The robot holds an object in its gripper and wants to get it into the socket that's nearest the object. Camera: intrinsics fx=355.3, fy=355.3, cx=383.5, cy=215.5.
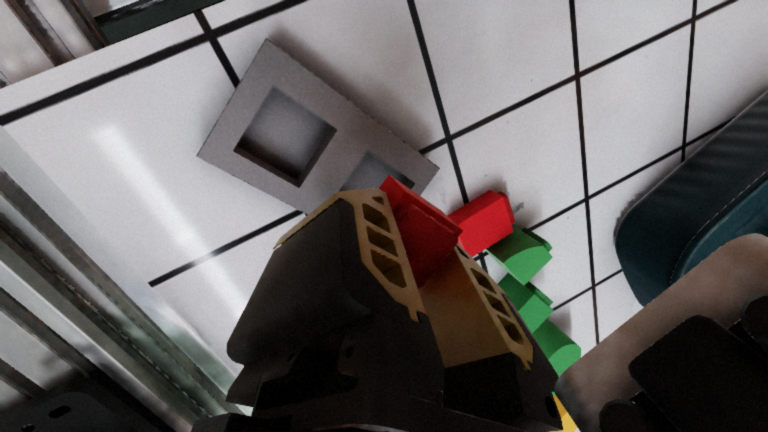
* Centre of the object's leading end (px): (394, 223)
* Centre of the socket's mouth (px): (373, 193)
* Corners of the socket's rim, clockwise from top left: (366, 149), (415, 183), (379, 233), (329, 205)
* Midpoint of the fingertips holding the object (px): (403, 216)
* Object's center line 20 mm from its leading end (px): (411, 246)
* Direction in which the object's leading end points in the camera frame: [-0.30, -0.41, 0.86]
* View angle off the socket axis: 26°
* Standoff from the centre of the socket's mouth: 54.4 mm
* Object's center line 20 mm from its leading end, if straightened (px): (412, 245)
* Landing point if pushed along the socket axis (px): (361, 183)
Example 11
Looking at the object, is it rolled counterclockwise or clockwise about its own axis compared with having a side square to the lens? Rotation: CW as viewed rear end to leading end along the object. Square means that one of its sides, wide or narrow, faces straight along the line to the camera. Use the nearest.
Counterclockwise
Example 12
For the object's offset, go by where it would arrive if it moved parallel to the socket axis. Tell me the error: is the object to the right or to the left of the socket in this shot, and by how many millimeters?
To the left, 7.3 millimeters
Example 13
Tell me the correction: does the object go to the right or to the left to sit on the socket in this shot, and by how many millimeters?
To the right, 7.3 millimeters
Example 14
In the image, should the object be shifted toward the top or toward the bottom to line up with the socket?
Toward the bottom
